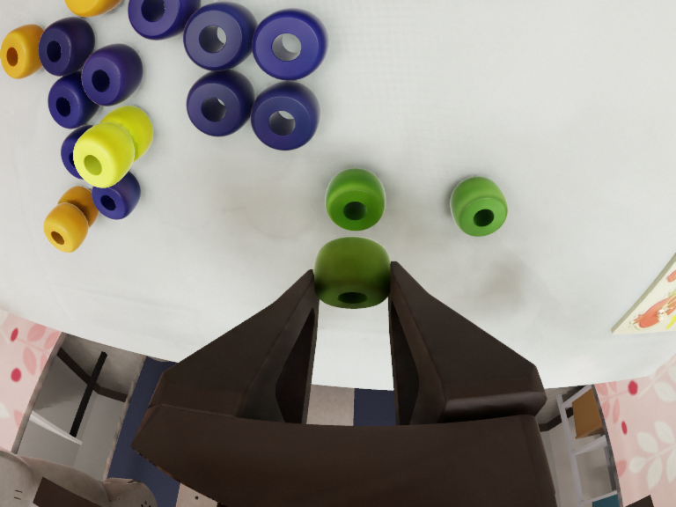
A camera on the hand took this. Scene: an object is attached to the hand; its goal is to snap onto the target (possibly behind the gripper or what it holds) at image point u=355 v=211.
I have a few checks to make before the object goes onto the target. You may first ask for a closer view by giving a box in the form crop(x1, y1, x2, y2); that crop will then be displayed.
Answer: crop(240, 150, 420, 330)
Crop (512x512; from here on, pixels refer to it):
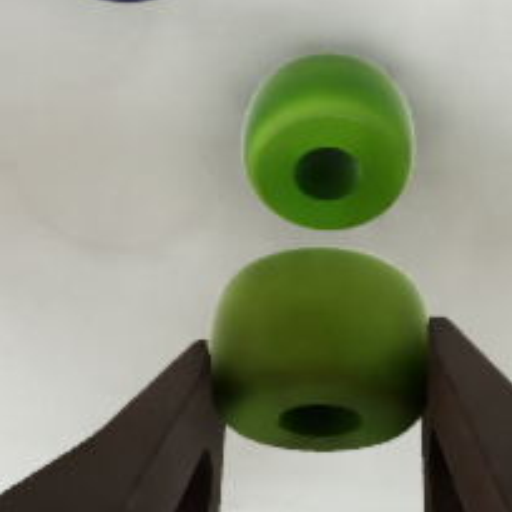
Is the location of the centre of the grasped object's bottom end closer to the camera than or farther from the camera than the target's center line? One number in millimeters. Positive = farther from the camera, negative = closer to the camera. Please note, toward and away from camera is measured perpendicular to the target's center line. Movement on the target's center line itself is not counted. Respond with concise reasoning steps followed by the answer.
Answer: Leading end at [321, 290], target at [327, 174]
Gap along the axis ≈ 31.4 mm
Pushed straight on, it lands at [325, 152]
Its miss has a component of 22.3 px closer to the camera
Scale that way ≈ 5.1 px/mm
Offset = 22.3 / 5.1 = 4.4 mm
So: -4.4
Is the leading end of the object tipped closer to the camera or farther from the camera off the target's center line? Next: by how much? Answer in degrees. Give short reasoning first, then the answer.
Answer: Leading end at [321, 290]
10 mm back along its center line: [320, 359]
If it were straight, that would be at [319, 346]
The difference has a component of 16.0 px farther from the camera
At about 5.38 px/mm, that's 16.0 / 5.38 = 3.0 mm
Its back end leans asin(3.0 / 10) = 17° that way, so its leading end points closer to the camera
So: 17 degrees closer
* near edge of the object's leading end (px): [322, 238]
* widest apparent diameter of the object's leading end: 196 px
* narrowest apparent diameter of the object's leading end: 95 px
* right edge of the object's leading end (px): [419, 292]
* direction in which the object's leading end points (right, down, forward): [0.03, -0.88, 0.48]
